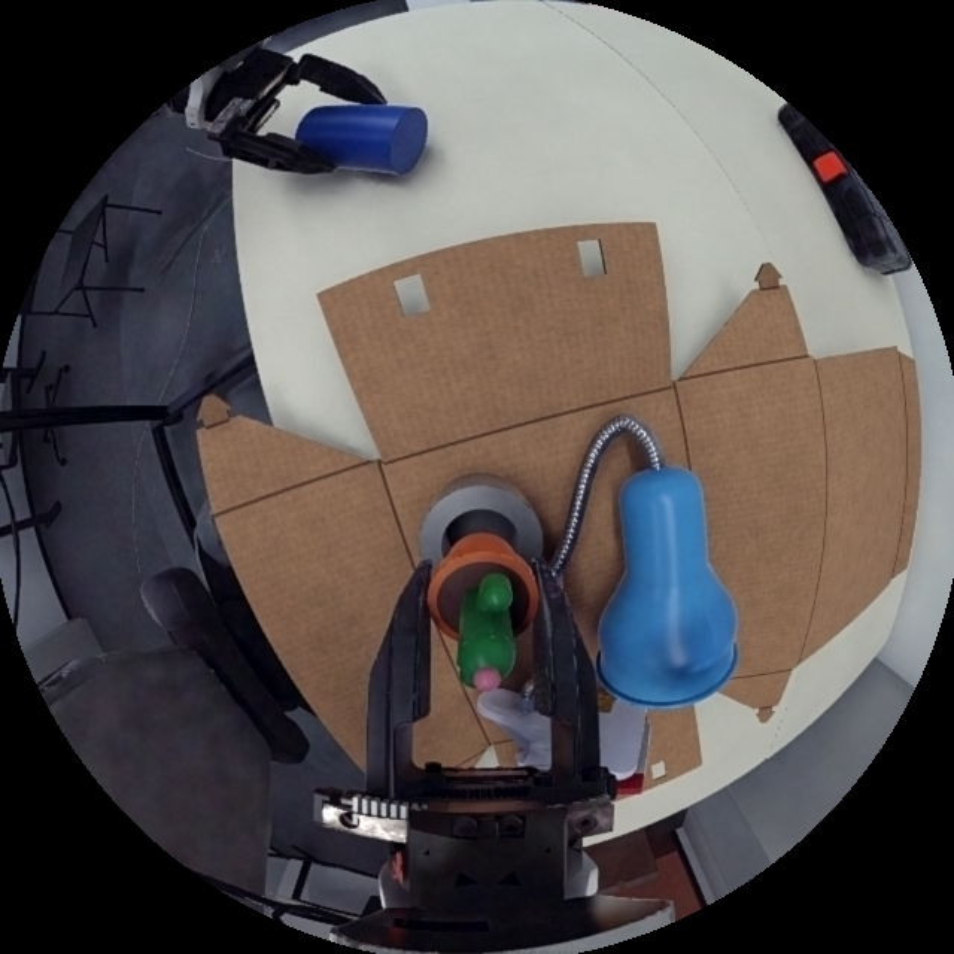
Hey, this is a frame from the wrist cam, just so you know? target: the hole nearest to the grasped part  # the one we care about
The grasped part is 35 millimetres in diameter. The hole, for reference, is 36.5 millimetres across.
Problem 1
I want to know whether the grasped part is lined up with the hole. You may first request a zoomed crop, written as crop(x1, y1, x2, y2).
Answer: crop(320, 490, 640, 810)
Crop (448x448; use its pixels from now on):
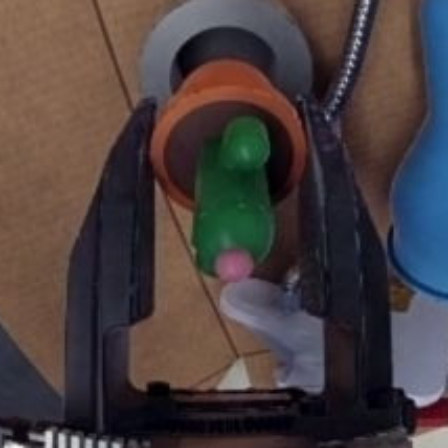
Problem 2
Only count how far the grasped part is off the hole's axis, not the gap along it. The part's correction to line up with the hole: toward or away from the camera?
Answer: Away
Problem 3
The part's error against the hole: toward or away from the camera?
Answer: Toward
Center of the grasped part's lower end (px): [226, 105]
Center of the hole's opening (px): [225, 80]
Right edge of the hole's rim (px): [281, 77]
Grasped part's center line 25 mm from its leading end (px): [228, 150]
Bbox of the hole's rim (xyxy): [169, 26, 281, 129]
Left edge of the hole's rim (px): [169, 81]
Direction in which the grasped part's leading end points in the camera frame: [-0.01, -0.17, 0.99]
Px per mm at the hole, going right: 3.1
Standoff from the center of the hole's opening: 24 mm
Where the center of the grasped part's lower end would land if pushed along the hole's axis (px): [225, 75]
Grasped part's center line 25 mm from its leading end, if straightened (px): [228, 148]
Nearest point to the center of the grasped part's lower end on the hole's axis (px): [226, 110]
